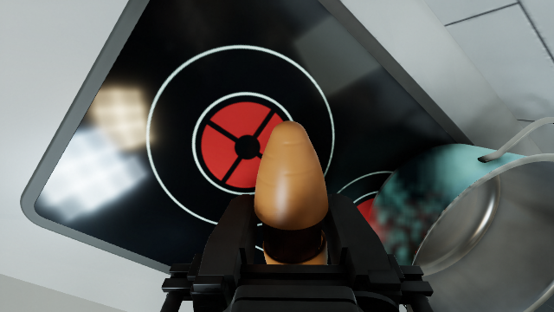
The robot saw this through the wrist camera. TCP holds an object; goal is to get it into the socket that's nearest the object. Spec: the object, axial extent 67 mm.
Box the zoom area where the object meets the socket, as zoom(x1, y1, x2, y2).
zoom(120, 32, 400, 312)
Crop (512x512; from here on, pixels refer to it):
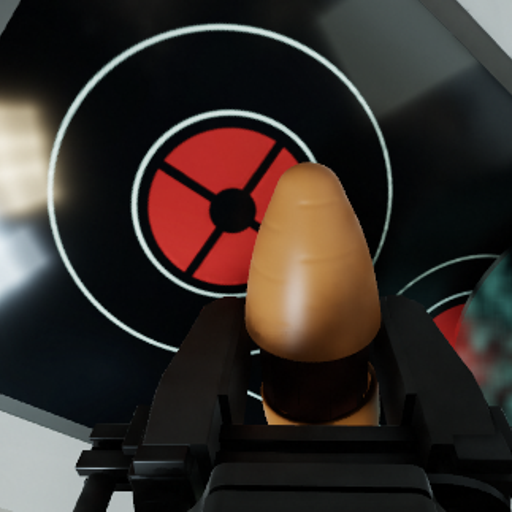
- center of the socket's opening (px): [317, 379]
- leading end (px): [314, 378]
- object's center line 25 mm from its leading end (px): [312, 308]
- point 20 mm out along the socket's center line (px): [308, 325]
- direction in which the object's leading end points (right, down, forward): [0.05, 0.93, 0.38]
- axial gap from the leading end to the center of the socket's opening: 4.7 mm
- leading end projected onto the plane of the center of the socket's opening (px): [317, 390]
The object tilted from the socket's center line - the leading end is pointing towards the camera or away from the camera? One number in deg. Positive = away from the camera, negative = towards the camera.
4.5
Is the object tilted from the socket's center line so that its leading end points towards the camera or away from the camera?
away
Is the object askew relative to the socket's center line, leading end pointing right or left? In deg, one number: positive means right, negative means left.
-6.5
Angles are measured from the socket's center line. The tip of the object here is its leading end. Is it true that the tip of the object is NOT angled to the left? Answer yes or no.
no
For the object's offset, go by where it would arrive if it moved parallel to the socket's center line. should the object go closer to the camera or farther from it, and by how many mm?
farther from the camera, 5.0 mm
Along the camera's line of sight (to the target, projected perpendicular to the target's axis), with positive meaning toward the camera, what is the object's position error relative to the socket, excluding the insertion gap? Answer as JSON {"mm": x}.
{"mm": 5.0}
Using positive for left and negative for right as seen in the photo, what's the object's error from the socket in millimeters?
+0.9 mm
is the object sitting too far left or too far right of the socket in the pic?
too far left
